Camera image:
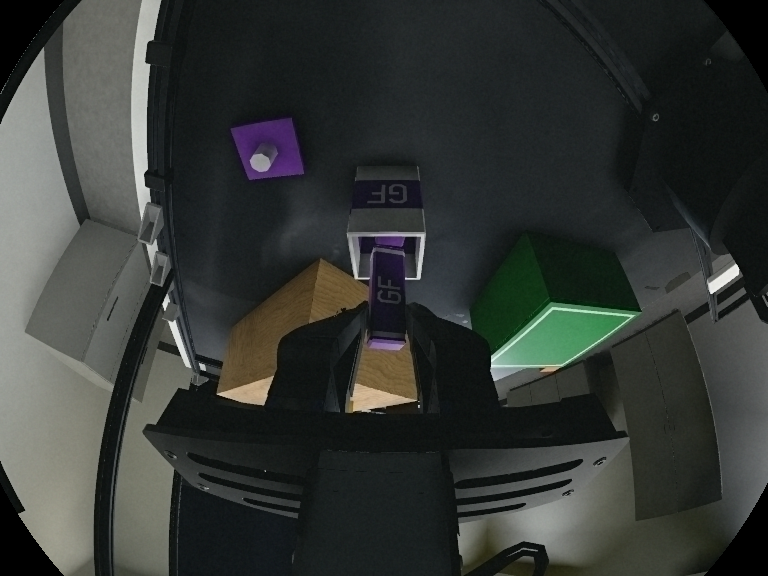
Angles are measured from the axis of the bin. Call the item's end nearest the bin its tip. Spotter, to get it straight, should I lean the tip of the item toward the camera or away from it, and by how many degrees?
Away from the camera, 4.7°

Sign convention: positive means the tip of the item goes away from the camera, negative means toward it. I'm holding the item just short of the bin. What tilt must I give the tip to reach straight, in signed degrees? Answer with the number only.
4.7

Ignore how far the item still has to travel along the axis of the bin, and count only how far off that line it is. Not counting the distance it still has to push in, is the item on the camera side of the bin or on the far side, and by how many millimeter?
On the camera side, 11.6 mm.

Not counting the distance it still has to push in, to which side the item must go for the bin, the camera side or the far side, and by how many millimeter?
To the far side, 11.6 mm.

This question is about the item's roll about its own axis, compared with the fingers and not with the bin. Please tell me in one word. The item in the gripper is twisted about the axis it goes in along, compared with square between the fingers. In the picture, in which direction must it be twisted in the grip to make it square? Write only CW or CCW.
CCW

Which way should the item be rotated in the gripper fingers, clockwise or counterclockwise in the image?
Counterclockwise

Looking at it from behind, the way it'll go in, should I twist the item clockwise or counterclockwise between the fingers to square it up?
counterclockwise
